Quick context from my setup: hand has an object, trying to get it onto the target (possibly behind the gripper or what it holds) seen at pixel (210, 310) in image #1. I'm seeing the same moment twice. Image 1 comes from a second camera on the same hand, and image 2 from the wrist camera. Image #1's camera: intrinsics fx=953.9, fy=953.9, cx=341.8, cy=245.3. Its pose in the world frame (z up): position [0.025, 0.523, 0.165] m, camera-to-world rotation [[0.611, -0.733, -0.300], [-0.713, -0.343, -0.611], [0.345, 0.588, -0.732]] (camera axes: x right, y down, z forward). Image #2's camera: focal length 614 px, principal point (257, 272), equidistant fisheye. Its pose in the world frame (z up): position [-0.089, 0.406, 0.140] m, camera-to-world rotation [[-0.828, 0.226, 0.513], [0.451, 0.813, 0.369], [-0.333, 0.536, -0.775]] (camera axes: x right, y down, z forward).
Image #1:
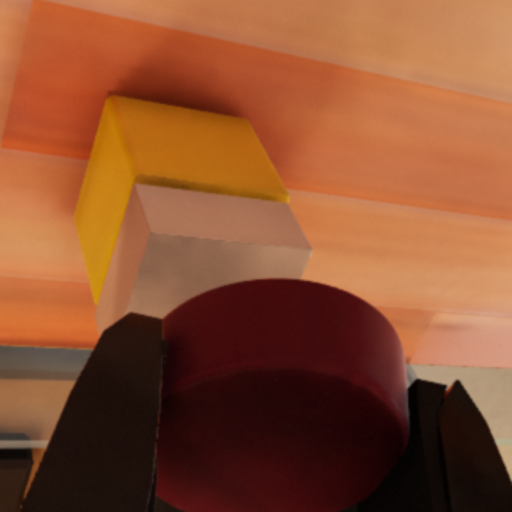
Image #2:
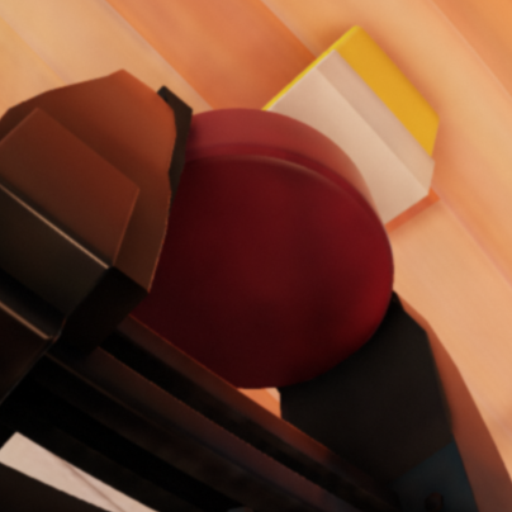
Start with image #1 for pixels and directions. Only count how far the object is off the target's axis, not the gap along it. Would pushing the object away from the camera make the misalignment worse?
No
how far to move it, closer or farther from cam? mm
farther, 2 mm
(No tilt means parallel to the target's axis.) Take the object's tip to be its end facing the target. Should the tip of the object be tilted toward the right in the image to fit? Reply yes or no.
no
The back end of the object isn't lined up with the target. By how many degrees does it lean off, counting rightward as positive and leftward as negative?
-17°
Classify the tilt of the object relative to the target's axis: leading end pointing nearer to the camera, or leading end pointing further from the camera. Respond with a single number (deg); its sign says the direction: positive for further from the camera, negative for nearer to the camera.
-1
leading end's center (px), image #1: (273, 365)
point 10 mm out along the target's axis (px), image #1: (225, 349)
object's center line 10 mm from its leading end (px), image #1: (274, 418)
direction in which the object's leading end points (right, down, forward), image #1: [-0.07, -0.69, 0.72]
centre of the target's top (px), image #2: (313, 179)
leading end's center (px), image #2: (242, 228)
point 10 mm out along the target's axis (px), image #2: (297, 204)
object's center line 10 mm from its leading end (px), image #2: (237, 266)
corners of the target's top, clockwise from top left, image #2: (206, 166), (314, 65), (430, 195), (311, 276)
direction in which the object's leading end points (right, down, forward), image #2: [0.05, -0.58, 0.81]
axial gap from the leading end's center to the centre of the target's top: 19 mm
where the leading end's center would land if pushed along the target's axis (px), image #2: (279, 178)
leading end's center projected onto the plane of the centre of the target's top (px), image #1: (240, 289)
